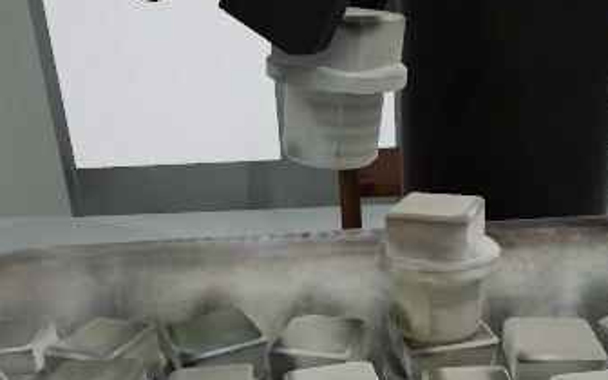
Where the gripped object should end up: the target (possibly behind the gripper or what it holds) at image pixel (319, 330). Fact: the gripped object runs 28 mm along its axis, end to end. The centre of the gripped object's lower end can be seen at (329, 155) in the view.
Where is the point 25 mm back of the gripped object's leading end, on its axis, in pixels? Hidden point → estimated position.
(339, 29)
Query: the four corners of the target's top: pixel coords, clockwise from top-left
(297, 310), (369, 316), (346, 355), (266, 346)
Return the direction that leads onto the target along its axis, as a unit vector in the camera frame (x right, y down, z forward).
[0.05, 0.94, 0.34]
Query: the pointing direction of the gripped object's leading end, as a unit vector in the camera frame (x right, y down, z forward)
[-0.08, 0.90, 0.42]
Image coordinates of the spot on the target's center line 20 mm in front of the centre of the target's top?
(313, 248)
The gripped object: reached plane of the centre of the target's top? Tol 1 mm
No
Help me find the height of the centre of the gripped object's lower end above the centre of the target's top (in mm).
40 mm
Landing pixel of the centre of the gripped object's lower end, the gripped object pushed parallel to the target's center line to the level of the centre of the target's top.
(340, 329)
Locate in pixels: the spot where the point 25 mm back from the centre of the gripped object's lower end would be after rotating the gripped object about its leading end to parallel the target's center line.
(322, 28)
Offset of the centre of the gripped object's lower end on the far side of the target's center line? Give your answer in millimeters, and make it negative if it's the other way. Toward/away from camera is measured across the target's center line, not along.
0
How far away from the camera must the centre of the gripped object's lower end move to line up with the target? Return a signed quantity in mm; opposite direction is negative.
0
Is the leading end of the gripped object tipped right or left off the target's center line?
Left
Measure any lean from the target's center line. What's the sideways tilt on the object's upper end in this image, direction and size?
Right, 8°
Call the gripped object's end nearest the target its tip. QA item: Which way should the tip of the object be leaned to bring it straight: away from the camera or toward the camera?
The tip should be leaned 6° toward the camera.
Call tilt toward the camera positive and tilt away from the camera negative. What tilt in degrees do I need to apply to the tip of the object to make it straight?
+6°
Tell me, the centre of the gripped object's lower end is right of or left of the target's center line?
Right
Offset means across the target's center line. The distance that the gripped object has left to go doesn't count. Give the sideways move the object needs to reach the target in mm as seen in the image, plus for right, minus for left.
-5 mm
